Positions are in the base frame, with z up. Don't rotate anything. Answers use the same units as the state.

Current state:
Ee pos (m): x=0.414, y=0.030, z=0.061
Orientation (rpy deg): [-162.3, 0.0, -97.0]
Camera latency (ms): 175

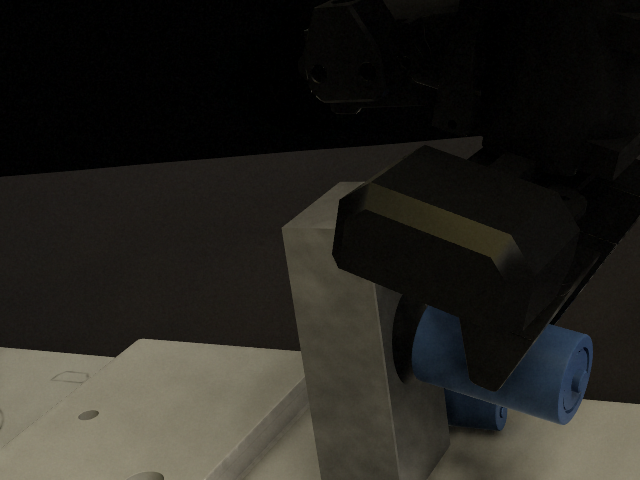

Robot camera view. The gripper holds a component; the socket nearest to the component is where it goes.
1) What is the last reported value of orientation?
[-162.3, 0.0, -97.0]
